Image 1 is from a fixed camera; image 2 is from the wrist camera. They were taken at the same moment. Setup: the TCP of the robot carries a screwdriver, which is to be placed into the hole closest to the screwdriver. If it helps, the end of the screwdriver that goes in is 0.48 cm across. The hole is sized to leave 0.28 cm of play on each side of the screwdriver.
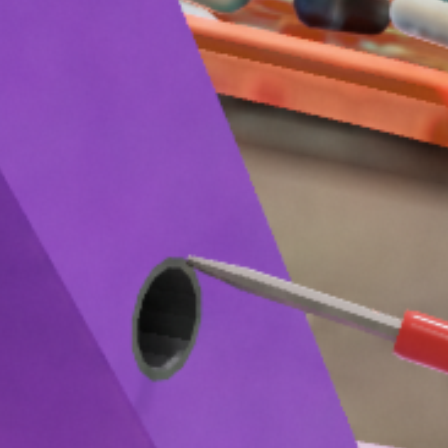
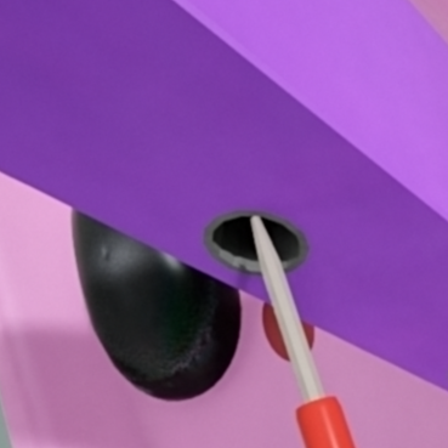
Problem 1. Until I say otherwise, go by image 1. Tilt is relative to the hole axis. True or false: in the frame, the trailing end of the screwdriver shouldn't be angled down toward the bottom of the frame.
True

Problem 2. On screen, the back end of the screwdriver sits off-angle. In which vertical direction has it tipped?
Down

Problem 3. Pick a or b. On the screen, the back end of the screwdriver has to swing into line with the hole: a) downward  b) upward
b

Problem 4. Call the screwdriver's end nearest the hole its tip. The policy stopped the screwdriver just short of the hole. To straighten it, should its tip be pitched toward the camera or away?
Its tip should be pitched away from the camera.

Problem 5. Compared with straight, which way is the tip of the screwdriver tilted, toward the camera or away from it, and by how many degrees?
Toward the camera, 20°

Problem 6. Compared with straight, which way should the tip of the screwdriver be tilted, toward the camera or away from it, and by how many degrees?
Away from the camera, 20°

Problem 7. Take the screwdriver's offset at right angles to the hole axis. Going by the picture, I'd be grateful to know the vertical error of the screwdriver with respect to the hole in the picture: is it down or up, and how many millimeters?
Up, 6 mm
